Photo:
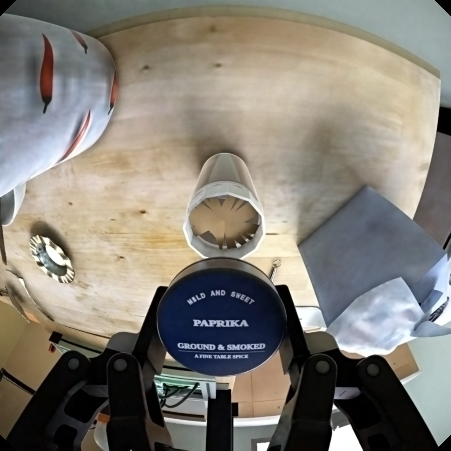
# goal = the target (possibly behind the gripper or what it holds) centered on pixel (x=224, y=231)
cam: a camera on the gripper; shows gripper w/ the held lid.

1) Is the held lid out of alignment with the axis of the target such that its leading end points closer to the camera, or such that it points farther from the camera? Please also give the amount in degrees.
farther, 26.7 degrees
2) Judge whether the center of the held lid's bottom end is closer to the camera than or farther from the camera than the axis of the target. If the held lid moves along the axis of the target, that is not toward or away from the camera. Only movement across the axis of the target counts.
farther
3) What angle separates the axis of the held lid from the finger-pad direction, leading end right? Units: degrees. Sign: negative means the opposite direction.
-1.0
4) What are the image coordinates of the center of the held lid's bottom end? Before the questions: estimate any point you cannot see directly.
(221, 312)
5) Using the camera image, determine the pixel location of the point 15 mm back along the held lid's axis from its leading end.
(221, 330)
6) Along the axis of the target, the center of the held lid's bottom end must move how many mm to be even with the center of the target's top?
41.4 mm
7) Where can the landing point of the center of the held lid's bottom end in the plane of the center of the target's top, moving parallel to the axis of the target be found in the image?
(223, 254)
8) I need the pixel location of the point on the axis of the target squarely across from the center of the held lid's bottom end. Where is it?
(222, 288)
